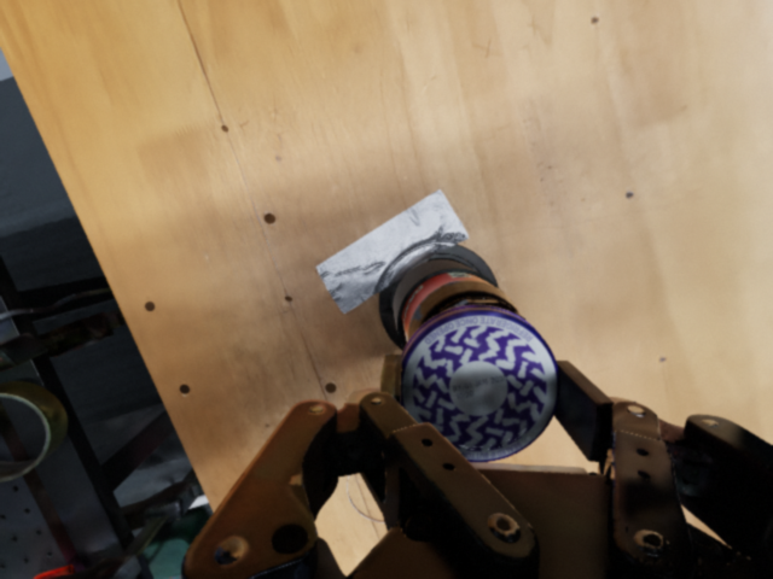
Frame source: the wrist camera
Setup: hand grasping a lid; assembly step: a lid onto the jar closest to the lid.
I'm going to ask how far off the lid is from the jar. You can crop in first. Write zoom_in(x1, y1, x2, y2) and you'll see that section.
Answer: zoom_in(330, 190, 600, 460)
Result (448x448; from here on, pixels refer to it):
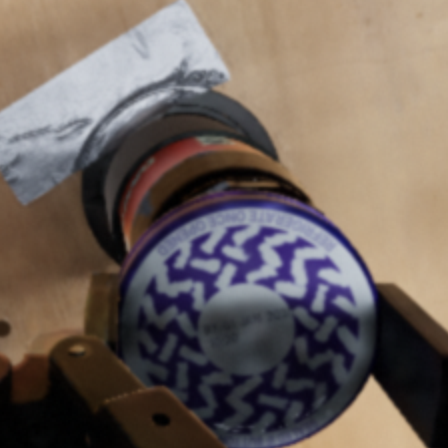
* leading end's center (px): (239, 316)
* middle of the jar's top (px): (249, 278)
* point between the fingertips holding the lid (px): (233, 299)
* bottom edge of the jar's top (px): (245, 367)
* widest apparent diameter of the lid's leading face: 262 px
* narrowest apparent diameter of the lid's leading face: 245 px
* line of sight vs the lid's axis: 25°
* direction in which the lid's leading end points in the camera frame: [0.05, -0.16, 0.99]
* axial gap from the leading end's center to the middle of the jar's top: 0.034 m
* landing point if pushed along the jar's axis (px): (213, 271)

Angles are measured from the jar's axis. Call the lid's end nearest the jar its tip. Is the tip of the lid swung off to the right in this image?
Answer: Yes.

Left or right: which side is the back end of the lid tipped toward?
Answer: Left

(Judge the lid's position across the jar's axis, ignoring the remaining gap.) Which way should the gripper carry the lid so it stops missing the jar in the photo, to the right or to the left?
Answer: It should carry it to the right.

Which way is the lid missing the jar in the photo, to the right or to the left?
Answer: It's missing it to the left.

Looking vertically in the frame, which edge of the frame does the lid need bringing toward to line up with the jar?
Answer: The bottom edge

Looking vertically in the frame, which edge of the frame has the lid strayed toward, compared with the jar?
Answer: The top edge
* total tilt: 4°
